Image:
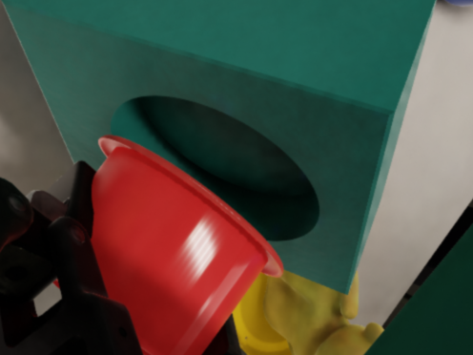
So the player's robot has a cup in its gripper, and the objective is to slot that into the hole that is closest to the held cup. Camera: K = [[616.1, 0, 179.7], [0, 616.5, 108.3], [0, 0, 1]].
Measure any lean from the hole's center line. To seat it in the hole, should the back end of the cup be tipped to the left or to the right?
right
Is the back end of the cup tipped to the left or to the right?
left
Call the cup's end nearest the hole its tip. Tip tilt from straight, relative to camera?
15° toward the camera.
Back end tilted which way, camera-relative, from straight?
Away from the camera.
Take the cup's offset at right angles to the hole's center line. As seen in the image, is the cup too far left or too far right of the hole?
Too far left
